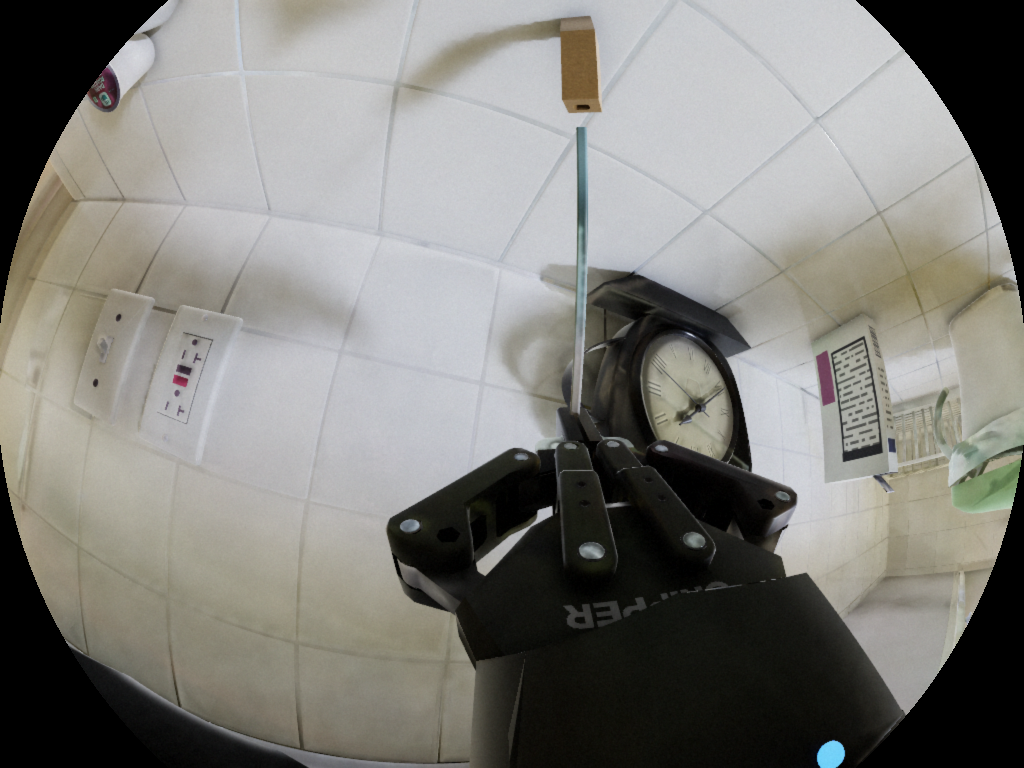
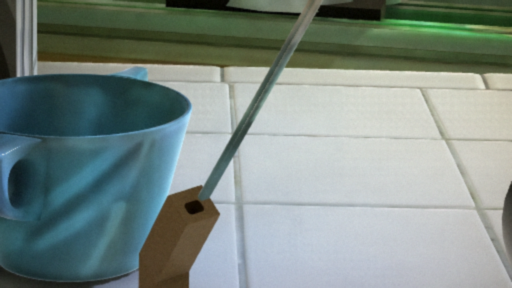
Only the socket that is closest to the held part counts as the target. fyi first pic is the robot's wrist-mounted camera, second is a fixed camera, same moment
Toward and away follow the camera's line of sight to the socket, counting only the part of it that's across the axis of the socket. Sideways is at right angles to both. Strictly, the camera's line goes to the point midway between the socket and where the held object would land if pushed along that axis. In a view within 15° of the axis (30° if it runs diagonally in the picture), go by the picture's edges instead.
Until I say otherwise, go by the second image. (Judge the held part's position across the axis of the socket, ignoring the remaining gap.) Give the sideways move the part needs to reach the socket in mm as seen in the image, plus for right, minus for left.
-1 mm
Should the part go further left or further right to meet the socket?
left
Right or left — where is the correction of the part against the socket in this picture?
Left
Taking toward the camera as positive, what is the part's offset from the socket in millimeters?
1 mm
